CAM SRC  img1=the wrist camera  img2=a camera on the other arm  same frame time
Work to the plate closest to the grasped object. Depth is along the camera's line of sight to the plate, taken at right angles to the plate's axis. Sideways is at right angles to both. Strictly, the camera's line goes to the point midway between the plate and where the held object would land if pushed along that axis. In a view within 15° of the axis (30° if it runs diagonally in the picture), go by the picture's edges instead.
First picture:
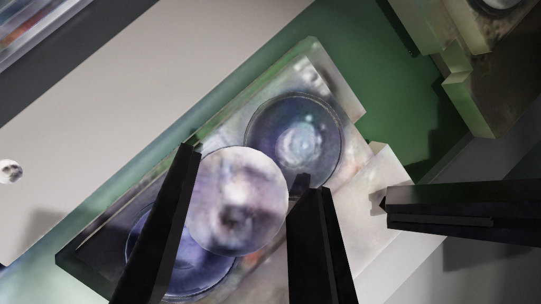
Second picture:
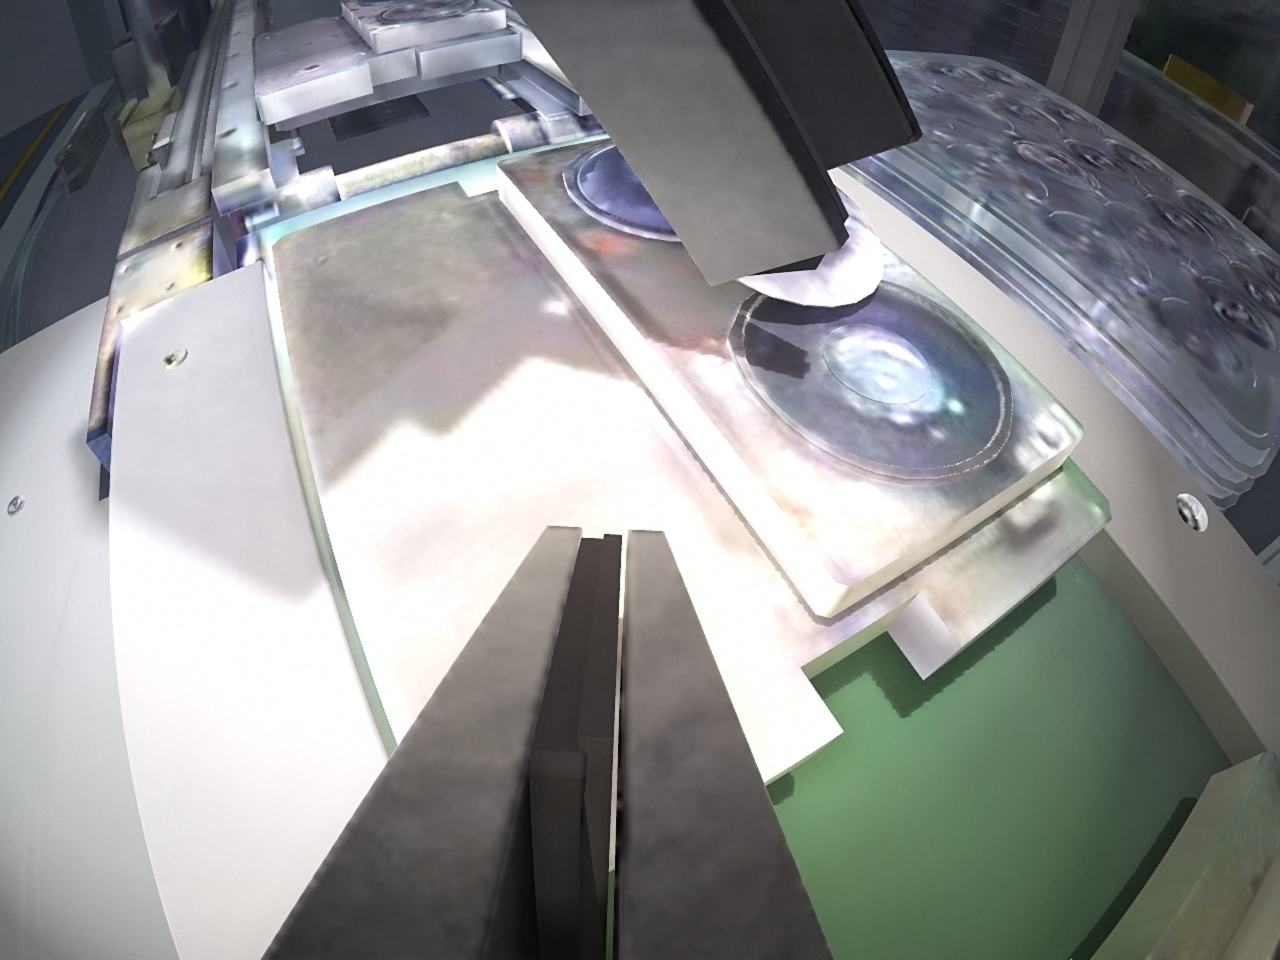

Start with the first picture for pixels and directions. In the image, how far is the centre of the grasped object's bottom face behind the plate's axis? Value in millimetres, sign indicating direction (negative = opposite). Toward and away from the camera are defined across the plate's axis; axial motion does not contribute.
-3.2
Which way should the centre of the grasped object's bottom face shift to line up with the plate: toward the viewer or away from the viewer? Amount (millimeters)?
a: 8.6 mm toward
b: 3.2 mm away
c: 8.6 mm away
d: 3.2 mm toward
b
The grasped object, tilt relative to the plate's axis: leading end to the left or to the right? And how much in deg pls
Left, 11°
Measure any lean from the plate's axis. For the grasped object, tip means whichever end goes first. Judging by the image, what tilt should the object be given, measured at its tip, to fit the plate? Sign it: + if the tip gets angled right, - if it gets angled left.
11°
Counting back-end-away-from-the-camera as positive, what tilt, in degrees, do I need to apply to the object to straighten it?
9 degrees
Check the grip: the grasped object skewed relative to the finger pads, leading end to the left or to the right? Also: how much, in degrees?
Unclear from this view: probably between 7° left and 23° right. I'd look again from closer, or from another side.
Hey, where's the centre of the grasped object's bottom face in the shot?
[239, 200]
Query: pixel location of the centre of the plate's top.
[243, 199]
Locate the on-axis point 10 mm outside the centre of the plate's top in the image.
[247, 207]
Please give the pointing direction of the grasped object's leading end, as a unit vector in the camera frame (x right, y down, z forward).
[-0.37, 0.07, 0.93]
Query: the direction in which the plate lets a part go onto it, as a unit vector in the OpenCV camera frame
[-0.26, -0.16, 0.95]
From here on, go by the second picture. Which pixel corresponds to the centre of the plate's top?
[759, 256]
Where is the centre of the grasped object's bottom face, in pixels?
[778, 217]
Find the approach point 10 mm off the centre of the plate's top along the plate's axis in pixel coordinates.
[767, 211]
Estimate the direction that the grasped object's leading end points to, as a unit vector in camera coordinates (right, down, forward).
[-0.23, 0.44, 0.87]
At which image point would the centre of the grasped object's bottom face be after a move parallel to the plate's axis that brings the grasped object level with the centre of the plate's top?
[771, 250]
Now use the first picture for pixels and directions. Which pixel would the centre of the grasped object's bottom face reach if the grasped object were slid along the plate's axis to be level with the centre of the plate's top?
[236, 194]
